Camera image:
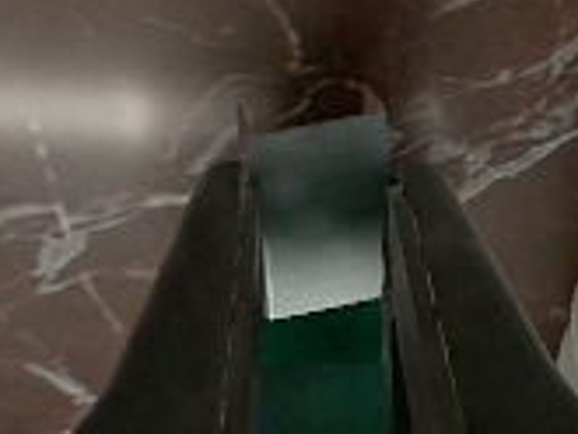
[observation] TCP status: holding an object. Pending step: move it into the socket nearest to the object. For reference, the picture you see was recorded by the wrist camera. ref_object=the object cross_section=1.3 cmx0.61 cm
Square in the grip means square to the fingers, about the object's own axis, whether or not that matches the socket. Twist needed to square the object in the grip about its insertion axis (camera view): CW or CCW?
CW

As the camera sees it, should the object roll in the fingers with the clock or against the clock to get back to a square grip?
with the clock

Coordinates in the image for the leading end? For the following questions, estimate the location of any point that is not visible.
[321, 289]

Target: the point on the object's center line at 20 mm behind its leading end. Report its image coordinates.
[312, 136]

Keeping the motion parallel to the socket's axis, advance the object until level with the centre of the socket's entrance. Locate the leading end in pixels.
[319, 348]

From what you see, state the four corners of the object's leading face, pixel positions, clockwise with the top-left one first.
[252, 283], [373, 259], [391, 293], [266, 320]

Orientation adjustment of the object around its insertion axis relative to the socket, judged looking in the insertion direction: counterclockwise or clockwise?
clockwise

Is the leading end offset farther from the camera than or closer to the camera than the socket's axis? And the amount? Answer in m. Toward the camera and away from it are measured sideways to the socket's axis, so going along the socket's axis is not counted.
Closer, 0.0017 m

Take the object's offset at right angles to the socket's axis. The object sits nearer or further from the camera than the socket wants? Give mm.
Nearer, 1.7 mm.

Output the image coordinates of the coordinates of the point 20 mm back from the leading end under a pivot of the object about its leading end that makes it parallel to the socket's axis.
[325, 144]

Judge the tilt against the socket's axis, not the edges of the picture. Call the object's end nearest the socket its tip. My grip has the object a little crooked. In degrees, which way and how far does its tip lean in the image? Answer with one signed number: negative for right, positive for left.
-4°

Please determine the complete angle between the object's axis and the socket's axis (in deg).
5 deg
